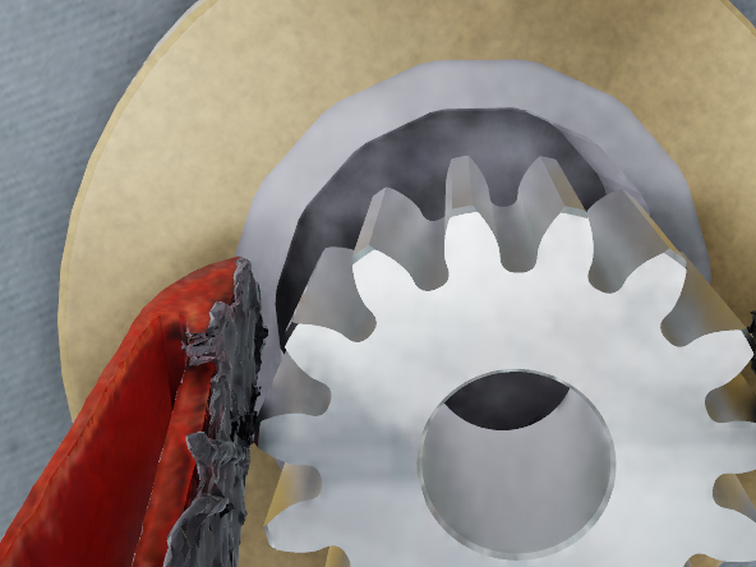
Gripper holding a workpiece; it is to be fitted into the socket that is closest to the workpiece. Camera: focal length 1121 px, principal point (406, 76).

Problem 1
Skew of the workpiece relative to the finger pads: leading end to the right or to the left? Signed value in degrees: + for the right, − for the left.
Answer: 1
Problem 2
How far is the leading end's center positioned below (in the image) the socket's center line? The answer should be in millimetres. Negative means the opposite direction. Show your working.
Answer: Leading end at (501, 357), socket at (477, 306)
Gap along the axis ≈ 5.5 mm
Pushed straight in, it lands at (487, 340)
Its miss has a component of 34.9 px toward the bottom of the picture
Scale that way ≈ 9.14 px/mm
Offset = 34.9 / 9.14 = 3.8 mm
Answer: 3.8
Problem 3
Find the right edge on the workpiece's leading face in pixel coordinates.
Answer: (711, 360)
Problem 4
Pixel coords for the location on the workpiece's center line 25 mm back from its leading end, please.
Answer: (515, 463)
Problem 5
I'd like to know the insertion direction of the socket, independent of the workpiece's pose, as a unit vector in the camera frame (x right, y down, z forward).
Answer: [-0.19, -0.08, 0.98]
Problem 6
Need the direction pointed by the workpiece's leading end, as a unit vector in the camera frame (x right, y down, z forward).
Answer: [0.04, -0.09, 1.00]
